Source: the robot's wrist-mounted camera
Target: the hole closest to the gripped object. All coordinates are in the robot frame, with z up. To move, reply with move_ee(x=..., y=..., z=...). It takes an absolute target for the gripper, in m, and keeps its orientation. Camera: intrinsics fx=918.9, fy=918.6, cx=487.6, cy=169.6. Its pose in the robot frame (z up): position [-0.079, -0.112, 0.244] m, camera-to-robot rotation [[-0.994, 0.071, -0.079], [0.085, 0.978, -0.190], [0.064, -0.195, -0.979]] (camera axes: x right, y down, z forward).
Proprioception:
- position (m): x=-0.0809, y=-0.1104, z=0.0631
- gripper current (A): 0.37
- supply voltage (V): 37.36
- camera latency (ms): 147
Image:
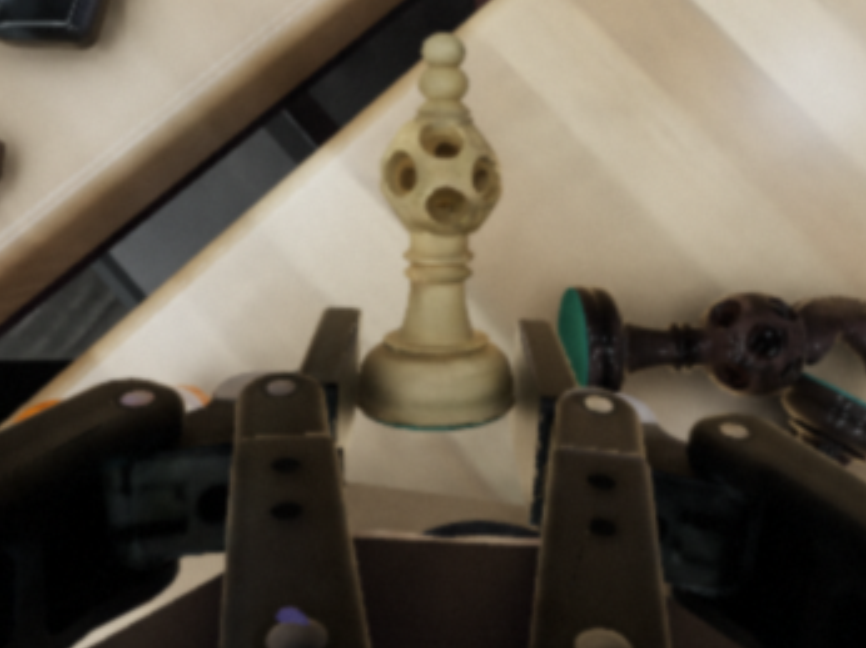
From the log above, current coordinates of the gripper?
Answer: x=-0.0809, y=-0.1104, z=0.0631

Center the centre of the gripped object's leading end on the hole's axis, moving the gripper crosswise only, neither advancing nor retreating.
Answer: move_ee(x=-0.0900, y=-0.1090, z=0.0653)

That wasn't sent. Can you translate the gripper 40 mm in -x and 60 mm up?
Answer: move_ee(x=-0.1209, y=-0.1104, z=0.1231)

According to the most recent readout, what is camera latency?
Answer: 147 ms
